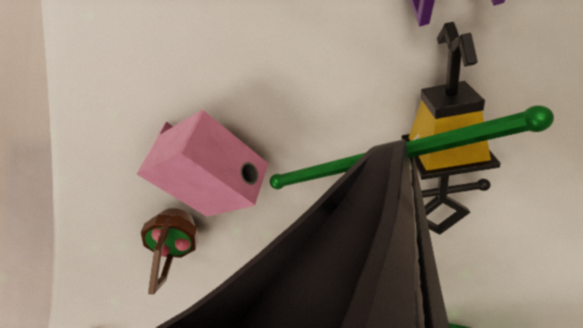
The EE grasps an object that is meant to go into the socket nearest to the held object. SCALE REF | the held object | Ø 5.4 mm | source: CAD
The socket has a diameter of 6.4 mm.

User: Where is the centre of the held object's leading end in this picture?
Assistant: [271, 182]

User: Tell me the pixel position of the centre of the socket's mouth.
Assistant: [249, 173]

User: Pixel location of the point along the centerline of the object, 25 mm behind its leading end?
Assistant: [331, 168]

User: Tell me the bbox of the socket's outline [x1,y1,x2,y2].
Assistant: [242, 164, 256, 182]

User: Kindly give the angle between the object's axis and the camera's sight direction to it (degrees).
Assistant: 47

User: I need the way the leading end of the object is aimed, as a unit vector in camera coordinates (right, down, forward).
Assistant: [-0.75, 0.21, 0.63]

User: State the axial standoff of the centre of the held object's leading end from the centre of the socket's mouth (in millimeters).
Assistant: 4

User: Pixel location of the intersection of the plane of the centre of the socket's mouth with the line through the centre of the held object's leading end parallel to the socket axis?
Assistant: [264, 185]

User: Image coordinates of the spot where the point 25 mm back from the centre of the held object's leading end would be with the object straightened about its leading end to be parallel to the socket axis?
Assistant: [330, 166]

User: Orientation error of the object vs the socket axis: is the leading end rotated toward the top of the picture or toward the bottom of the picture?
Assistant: Up

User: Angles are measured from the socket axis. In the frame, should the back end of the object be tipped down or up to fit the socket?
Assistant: up

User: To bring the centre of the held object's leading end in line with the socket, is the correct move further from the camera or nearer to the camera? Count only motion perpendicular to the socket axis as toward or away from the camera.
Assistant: Nearer
